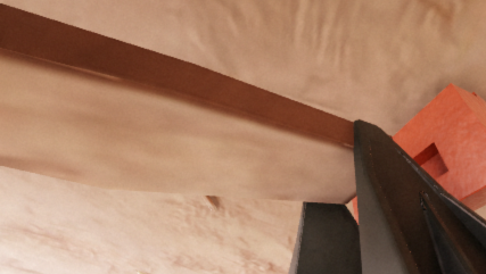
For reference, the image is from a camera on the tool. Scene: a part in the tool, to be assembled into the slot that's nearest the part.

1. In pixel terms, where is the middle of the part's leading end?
(368, 172)

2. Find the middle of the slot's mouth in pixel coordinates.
(410, 177)

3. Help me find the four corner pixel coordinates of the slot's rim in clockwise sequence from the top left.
(381, 182), (433, 141), (448, 170), (388, 210)

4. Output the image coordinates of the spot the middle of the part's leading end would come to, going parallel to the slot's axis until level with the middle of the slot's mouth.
(414, 177)

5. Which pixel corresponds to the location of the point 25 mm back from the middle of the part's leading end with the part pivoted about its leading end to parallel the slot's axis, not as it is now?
(323, 166)

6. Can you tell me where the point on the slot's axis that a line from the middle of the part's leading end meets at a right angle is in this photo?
(364, 172)

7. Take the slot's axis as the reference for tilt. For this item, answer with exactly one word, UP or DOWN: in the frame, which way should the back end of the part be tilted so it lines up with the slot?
DOWN

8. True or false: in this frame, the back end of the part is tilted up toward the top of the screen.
True

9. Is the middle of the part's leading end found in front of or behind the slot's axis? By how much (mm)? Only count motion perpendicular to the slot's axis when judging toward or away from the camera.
in front, 4 mm

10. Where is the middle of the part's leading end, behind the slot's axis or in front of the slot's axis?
in front

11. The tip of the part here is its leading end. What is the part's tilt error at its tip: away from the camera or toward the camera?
The tip is off by 3° toward the camera.

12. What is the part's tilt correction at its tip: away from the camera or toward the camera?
The tip needs 3° away from the camera.
